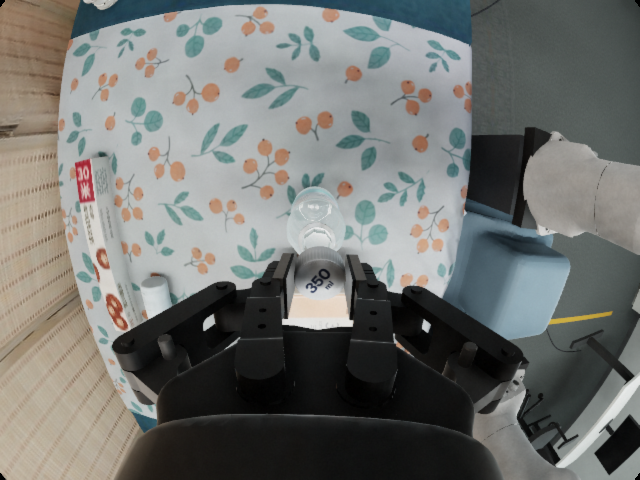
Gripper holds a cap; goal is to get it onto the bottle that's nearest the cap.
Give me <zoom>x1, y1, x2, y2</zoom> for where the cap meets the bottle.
<zoom>260, 220, 370, 330</zoom>
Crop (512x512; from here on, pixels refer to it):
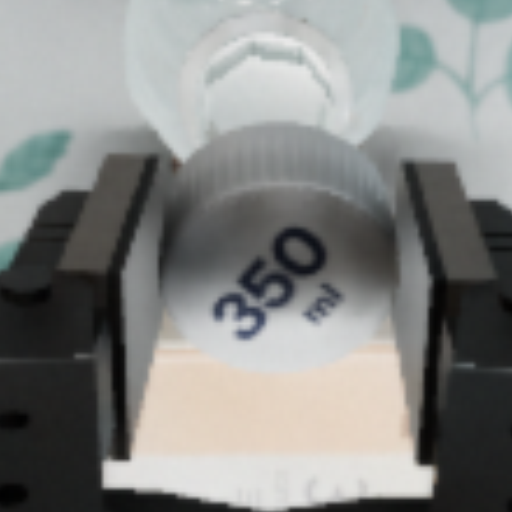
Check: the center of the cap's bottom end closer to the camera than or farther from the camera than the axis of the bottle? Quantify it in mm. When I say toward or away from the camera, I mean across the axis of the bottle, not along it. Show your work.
Leading end at (276, 219), bottle at (266, 123)
Gap along the axis ≈ 56.8 mm
Pushed straight on, it lands at (266, 83)
Its miss has a component of 39.3 px closer to the camera
Scale that way ≈ 5.48 px/mm
Offset = 39.3 / 5.48 = 7.2 mm
So: 7.2 mm closer
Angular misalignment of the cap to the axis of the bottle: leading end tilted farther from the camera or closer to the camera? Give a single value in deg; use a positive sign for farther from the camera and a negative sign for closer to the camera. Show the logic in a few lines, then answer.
If it were straight, the cap would be seen about 24° from end-on
It's seen about 35° from end-on
Its back end leans 35 - 24 = 11° farther from the camera, so its leading end points closer to the camera
So: -11
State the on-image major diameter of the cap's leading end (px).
227
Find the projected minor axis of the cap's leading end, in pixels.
187
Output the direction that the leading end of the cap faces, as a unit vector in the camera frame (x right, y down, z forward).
[-0.04, -0.48, 0.88]
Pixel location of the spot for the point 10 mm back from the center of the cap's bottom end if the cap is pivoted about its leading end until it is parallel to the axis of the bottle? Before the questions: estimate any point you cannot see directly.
(278, 252)
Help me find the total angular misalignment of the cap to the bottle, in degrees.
10
